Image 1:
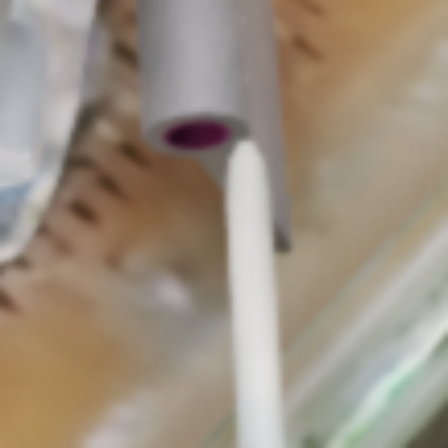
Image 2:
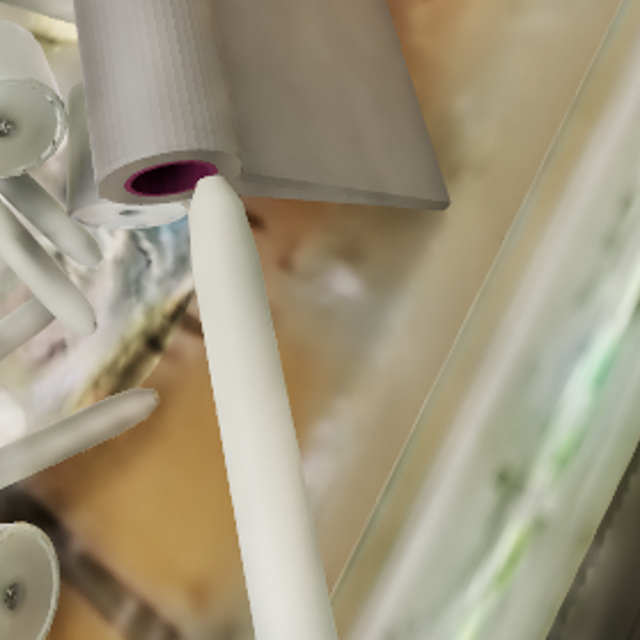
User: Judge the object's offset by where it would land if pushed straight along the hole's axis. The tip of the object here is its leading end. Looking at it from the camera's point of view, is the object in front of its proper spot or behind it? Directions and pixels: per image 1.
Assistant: front
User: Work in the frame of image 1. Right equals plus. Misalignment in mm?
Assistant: 6.4 mm
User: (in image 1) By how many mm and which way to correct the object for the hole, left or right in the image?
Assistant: 6.4 mm left
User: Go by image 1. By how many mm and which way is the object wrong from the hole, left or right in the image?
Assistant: 6.4 mm right
